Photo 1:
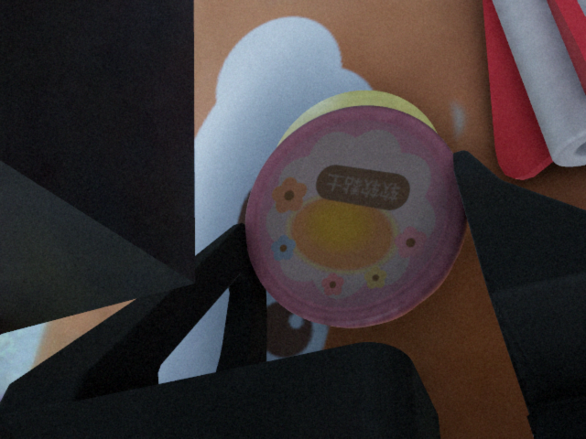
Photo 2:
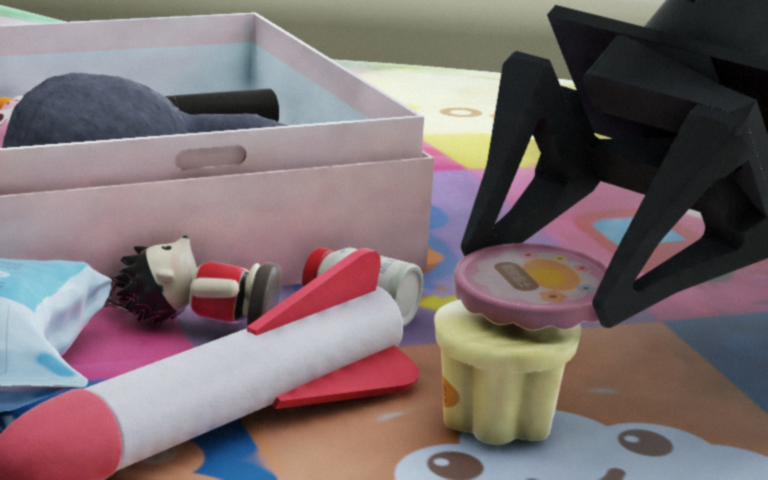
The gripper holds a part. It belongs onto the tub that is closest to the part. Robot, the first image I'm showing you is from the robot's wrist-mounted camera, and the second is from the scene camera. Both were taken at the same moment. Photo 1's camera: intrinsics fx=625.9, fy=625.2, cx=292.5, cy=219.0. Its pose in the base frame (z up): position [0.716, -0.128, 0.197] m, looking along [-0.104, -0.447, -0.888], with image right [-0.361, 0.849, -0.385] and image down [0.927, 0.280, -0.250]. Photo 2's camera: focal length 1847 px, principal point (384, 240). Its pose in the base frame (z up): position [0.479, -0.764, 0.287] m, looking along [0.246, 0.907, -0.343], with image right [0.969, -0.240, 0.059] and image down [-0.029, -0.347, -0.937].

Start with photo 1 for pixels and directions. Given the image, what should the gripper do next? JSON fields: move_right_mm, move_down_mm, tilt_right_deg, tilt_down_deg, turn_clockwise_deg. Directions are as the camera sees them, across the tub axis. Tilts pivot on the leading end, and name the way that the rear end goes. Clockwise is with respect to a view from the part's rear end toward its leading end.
{"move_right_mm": -3.2, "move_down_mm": -14.5, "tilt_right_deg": 2, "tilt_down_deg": 3, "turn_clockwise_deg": 0}
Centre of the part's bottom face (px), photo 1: (356, 219)
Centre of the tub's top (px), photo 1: (351, 176)
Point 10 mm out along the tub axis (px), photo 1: (339, 164)
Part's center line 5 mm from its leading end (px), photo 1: (350, 213)
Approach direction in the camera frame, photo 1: [0.39, 0.25, 0.89]
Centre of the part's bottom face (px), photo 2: (534, 296)
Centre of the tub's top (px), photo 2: (507, 323)
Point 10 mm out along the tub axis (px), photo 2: (510, 297)
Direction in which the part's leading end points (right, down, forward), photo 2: [-0.03, 0.92, 0.40]
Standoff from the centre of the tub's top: 6.4 mm
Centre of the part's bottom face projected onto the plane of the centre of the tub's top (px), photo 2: (532, 312)
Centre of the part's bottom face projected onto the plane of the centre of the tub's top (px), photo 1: (363, 225)
